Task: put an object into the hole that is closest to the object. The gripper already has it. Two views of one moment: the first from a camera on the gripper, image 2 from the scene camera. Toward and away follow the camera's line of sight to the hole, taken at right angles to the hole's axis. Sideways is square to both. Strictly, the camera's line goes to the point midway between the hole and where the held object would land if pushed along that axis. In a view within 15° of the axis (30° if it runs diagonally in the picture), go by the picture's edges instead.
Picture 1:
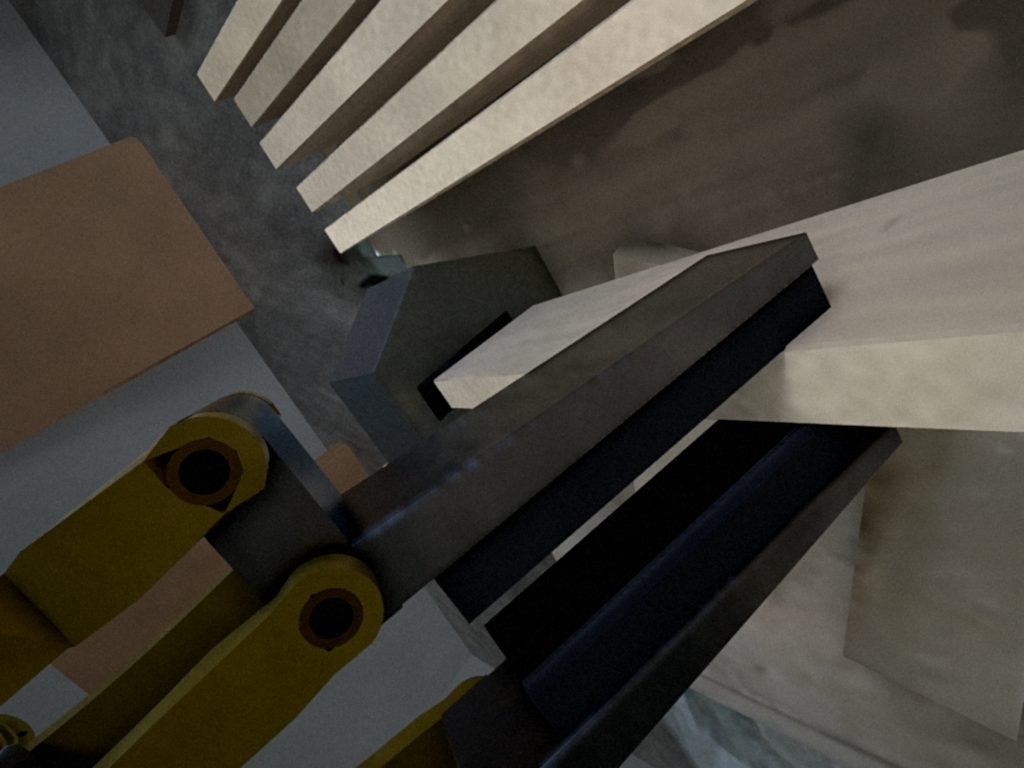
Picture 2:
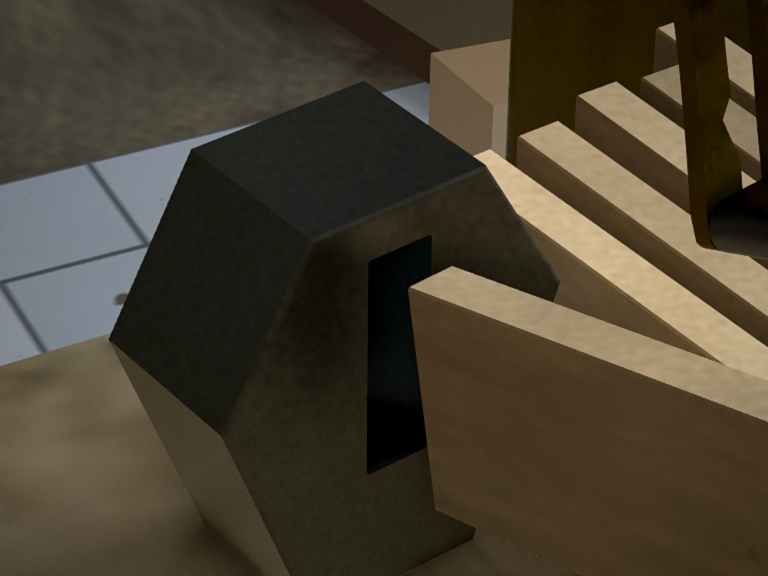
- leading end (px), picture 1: (494, 354)
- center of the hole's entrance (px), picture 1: (475, 362)
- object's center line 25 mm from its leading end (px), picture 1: (521, 350)
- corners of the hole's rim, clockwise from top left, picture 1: (415, 387), (506, 310), (525, 342), (439, 421)
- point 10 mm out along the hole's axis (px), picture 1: (488, 360)
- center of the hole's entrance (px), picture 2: (398, 357)
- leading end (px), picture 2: (442, 389)
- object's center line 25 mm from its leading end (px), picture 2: (520, 420)
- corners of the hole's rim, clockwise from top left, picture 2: (368, 261), (432, 233), (427, 447), (366, 476)
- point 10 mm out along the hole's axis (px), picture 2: (425, 378)
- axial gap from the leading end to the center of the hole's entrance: 14.4 mm
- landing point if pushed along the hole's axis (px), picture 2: (403, 358)
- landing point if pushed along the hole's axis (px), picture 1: (474, 358)
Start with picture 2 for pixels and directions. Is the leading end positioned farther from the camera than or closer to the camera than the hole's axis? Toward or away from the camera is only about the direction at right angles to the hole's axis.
farther
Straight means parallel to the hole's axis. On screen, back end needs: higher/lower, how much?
Lower, 11°
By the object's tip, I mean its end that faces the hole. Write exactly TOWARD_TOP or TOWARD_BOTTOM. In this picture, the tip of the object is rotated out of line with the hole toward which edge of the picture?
TOWARD_BOTTOM
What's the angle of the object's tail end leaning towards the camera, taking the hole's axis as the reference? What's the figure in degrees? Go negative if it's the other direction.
6
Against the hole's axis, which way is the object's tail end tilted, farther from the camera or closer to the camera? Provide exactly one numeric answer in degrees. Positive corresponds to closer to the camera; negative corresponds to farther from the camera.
6
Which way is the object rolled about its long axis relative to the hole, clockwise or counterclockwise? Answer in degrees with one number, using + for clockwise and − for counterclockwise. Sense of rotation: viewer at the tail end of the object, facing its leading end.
1
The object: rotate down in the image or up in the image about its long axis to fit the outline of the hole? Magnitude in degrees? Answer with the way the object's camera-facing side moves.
1° down
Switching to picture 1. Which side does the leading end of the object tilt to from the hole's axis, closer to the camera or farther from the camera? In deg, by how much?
13° farther
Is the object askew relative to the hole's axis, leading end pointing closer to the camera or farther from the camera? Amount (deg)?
13° farther
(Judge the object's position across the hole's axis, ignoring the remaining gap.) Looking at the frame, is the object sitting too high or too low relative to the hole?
Too high
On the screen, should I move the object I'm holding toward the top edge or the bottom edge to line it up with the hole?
bottom
